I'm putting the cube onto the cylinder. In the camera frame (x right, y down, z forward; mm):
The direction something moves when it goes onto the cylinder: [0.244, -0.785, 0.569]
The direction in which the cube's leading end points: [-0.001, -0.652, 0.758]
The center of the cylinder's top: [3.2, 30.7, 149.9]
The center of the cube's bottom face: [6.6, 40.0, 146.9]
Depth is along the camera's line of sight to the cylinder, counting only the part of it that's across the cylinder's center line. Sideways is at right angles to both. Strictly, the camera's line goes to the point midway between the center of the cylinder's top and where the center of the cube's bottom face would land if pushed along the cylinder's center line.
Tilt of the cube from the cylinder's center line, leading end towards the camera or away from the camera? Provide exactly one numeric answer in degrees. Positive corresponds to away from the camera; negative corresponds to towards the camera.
15

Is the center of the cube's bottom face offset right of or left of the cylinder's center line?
Right

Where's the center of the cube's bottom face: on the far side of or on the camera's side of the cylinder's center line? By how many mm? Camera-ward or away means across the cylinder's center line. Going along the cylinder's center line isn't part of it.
Far side, 3 mm

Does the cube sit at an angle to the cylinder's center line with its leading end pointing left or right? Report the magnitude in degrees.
Left, 13 degrees
